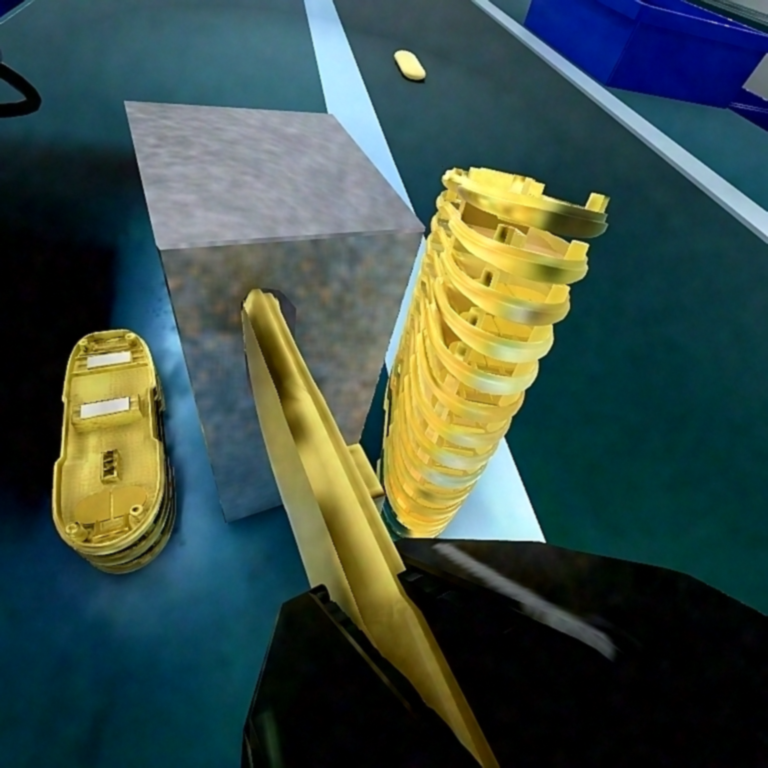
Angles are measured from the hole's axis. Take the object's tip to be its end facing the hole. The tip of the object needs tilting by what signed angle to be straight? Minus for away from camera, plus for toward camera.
+8.2°

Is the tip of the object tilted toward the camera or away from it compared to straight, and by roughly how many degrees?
Away from the camera, 8.2°

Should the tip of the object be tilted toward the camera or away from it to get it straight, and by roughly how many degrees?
Toward the camera, 8.2°

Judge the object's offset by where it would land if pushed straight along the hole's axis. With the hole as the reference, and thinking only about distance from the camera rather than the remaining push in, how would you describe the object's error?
Closer to the camera than the target

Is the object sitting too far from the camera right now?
No

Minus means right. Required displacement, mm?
-1.0 mm

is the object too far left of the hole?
yes
